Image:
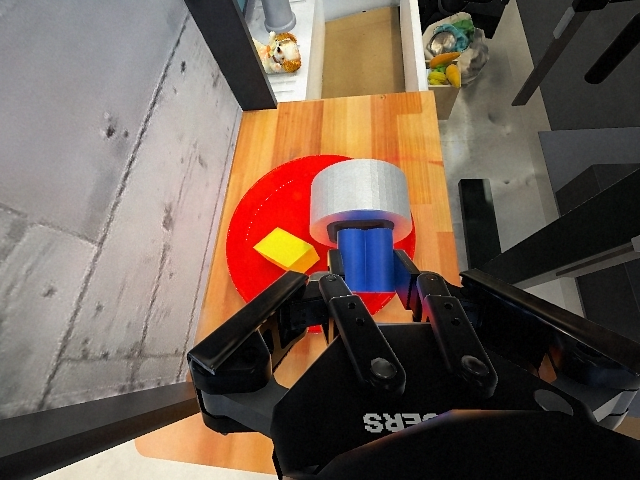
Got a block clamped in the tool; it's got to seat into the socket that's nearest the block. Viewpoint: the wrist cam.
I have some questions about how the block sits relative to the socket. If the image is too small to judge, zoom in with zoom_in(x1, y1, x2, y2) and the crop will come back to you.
zoom_in(300, 170, 420, 290)
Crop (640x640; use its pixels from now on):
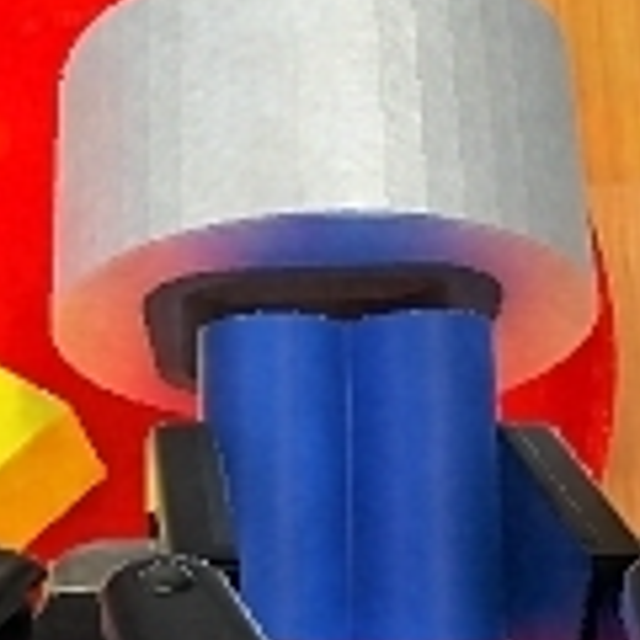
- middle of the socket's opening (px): [318, 338]
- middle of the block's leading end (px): [340, 344]
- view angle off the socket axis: 68°
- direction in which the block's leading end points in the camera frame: [0.01, -0.98, 0.20]
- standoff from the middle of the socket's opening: 4.7 mm
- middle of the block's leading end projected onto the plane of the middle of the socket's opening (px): [339, 311]
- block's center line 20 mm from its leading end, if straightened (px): [347, 493]
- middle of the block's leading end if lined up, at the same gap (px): [319, 370]
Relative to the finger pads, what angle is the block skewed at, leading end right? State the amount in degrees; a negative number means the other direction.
1
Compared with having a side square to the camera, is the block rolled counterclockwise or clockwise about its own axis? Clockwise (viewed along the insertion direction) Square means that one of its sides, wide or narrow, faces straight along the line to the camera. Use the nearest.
clockwise
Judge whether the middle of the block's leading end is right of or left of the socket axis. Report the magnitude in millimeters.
2.9 mm right
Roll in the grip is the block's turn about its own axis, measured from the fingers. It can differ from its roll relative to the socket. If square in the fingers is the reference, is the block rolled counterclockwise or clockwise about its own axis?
counterclockwise
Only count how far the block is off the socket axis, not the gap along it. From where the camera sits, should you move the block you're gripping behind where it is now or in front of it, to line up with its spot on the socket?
Behind
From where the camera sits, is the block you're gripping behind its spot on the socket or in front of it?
In front
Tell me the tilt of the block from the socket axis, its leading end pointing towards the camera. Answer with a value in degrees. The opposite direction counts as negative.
9
